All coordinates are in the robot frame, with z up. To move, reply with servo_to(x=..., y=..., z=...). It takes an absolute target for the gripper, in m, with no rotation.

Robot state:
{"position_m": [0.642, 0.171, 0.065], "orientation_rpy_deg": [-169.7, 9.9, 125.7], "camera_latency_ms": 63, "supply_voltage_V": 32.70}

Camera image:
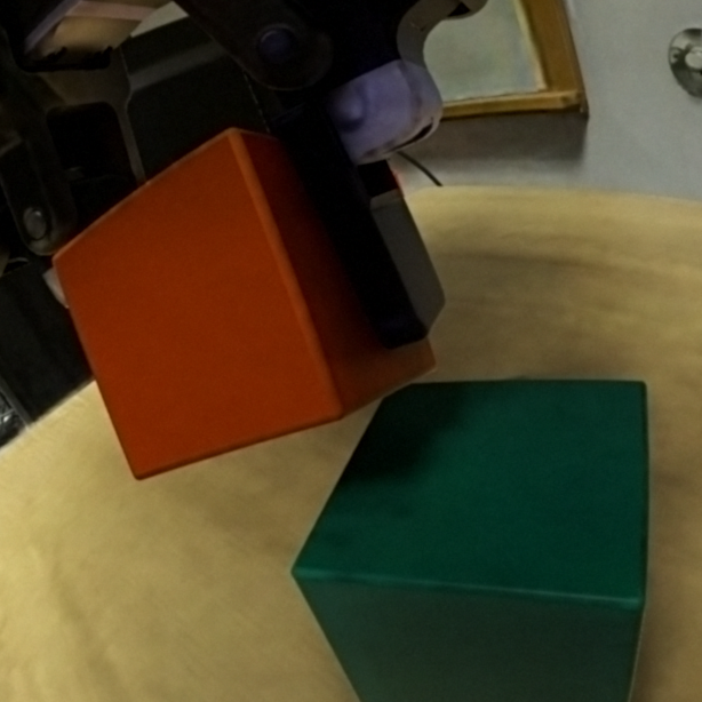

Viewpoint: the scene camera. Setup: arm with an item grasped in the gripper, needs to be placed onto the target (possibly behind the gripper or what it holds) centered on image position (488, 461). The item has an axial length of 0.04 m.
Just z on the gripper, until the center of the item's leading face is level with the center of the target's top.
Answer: servo_to(x=0.642, y=0.171, z=0.054)
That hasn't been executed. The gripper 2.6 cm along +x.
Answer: servo_to(x=0.668, y=0.171, z=0.065)
